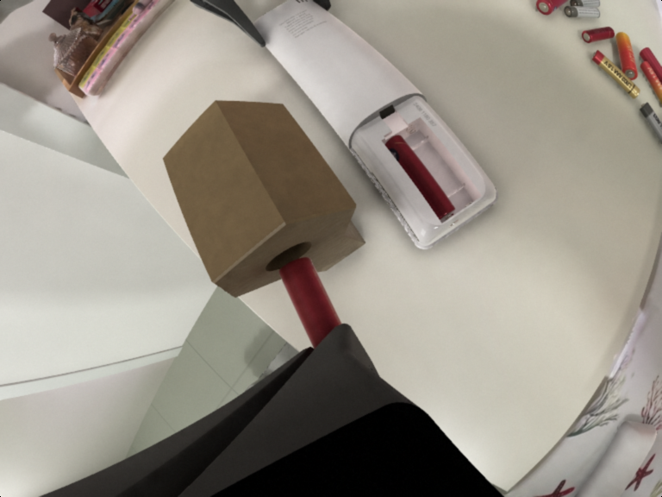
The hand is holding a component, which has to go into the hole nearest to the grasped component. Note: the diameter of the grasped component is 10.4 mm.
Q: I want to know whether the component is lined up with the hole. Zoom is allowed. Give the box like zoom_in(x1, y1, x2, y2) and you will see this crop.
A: zoom_in(220, 200, 360, 340)
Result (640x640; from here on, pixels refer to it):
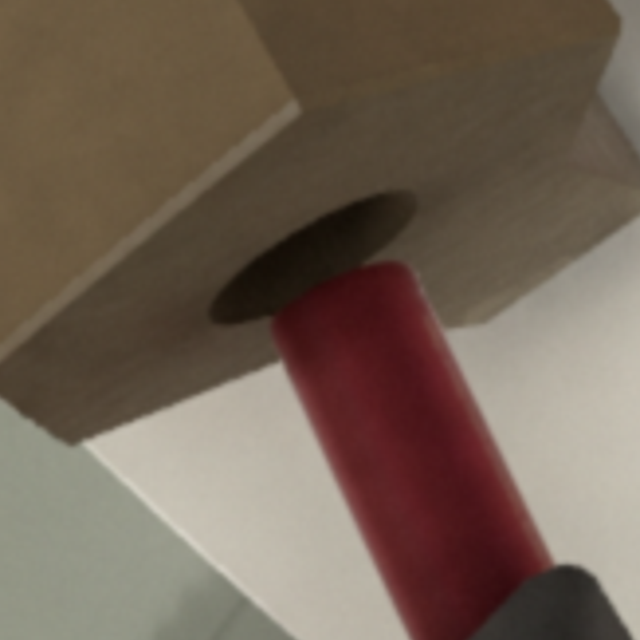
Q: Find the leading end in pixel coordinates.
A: (336, 289)
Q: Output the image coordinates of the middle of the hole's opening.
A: (315, 260)
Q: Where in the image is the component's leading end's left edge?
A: (263, 323)
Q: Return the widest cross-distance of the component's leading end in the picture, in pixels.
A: 159 px
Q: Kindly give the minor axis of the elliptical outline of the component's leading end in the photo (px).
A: 38 px
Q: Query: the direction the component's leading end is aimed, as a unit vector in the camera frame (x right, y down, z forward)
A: [-0.43, -0.87, 0.22]
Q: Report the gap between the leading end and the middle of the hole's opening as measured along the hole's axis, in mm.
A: 1.9 mm
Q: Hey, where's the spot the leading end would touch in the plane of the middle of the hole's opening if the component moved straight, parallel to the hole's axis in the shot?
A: (321, 265)
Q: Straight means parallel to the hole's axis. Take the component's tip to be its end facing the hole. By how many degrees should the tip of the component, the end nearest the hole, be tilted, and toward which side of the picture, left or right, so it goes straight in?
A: 6° to the left
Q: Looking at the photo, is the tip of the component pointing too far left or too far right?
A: It's pointing too far right.
